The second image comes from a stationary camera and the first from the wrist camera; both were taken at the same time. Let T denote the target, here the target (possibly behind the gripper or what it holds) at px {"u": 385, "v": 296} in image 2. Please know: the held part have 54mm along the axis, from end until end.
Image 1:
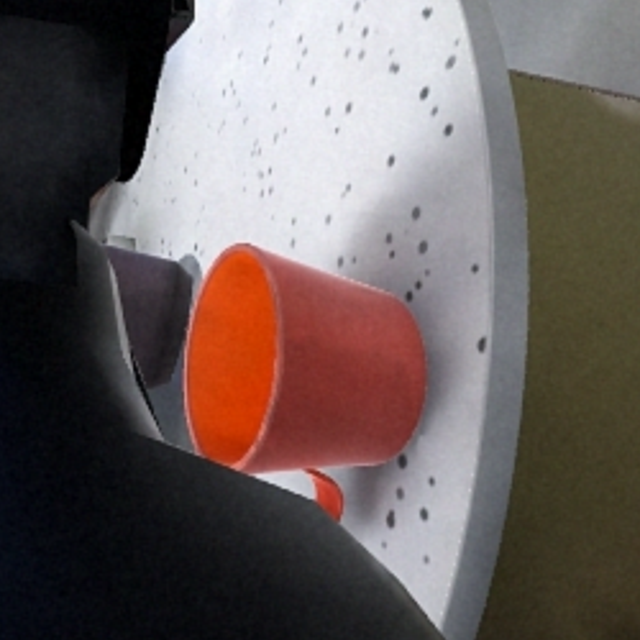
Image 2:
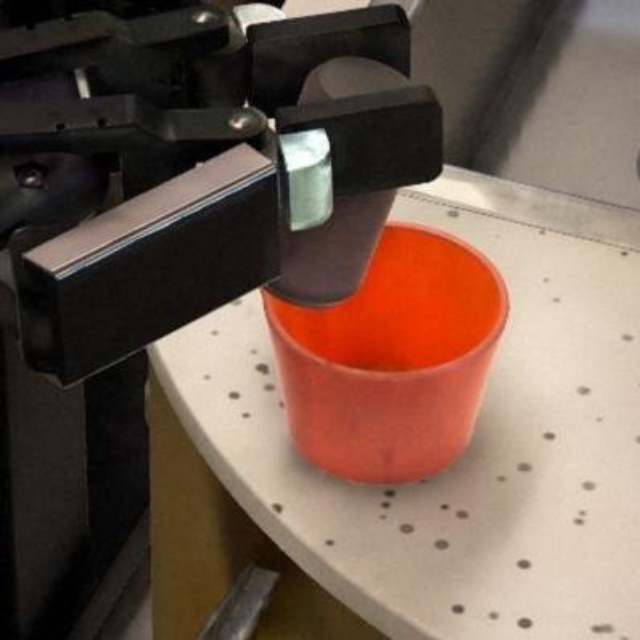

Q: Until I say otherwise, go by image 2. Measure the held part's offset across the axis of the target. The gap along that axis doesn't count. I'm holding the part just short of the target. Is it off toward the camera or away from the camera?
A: It's off toward the camera.
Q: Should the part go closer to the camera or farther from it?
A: Farther
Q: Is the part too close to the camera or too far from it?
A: Too close
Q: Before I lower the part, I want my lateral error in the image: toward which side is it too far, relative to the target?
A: The left.
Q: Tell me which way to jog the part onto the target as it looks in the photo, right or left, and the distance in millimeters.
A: Right, 20.3 millimeters
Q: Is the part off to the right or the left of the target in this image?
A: The left
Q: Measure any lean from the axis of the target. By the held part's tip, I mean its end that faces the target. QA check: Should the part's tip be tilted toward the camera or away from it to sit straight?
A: The tip should be tilted 4° away from the camera.
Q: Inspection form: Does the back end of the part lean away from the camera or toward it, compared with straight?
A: The back end leans 4° away from the camera.
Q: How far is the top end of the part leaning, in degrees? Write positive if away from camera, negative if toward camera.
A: +4°
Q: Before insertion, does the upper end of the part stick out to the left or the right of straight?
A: right
